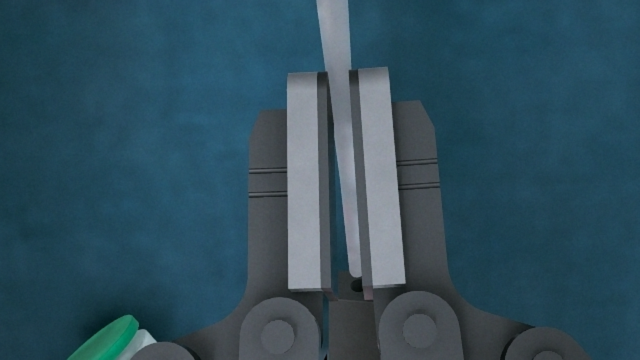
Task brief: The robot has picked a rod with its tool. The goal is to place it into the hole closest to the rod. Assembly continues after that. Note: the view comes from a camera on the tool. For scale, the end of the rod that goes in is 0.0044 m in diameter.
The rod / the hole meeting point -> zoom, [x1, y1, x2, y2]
[290, 200, 440, 350]
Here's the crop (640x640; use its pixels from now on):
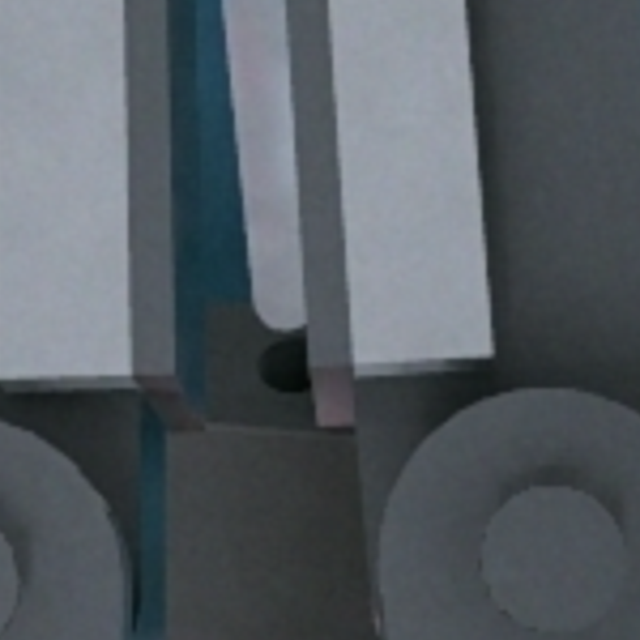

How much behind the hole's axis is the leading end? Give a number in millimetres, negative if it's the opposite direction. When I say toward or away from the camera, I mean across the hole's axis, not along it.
-0.4
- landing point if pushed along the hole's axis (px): (291, 369)
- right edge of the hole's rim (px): (331, 361)
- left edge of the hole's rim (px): (256, 368)
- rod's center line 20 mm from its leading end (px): (275, 195)
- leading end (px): (285, 304)
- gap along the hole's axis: 6.7 mm

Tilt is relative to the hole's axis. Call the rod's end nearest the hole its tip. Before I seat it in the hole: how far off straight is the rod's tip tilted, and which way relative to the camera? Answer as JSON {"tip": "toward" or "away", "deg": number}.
{"tip": "away", "deg": 23.8}

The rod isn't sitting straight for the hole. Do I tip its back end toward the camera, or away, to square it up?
Away
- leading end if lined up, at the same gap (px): (287, 299)
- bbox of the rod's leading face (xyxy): [254, 274, 317, 334]
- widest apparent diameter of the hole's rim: 74 px
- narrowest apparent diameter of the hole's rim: 54 px
